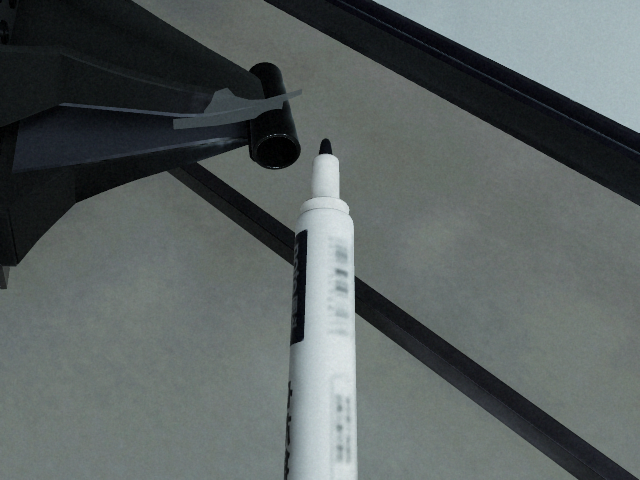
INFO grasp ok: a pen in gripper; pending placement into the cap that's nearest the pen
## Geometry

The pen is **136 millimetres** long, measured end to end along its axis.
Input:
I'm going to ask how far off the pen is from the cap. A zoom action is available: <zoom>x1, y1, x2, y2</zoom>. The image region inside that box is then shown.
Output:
<zoom>190, 40, 430, 280</zoom>
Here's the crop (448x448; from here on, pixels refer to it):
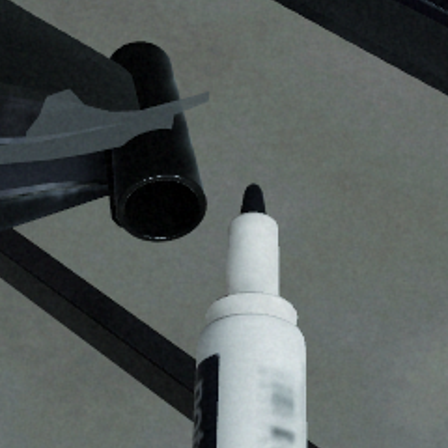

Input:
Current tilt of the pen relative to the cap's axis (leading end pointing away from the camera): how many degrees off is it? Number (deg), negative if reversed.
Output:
-9

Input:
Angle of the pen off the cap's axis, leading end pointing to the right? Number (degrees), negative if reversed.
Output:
11

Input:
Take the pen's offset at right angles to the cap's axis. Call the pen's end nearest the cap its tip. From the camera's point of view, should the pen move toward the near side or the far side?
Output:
Toward the far side.

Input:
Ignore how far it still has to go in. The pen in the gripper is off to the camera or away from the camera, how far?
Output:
To the camera, 5.2 mm.

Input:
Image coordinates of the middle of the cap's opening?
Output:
(162, 210)

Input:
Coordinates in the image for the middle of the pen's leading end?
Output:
(253, 185)

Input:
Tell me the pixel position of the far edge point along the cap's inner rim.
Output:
(168, 236)

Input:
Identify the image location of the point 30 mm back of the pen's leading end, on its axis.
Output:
(250, 361)

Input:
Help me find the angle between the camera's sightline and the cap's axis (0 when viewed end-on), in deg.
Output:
44°

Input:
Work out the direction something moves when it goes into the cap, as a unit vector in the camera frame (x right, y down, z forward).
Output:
[-0.16, -0.78, 0.60]

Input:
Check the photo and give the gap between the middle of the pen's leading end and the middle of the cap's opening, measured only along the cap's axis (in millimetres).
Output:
4.1 mm

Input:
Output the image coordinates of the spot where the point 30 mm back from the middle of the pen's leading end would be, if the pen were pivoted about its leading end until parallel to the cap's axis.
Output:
(291, 337)

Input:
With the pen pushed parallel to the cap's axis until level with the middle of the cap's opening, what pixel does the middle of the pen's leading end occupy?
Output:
(249, 166)
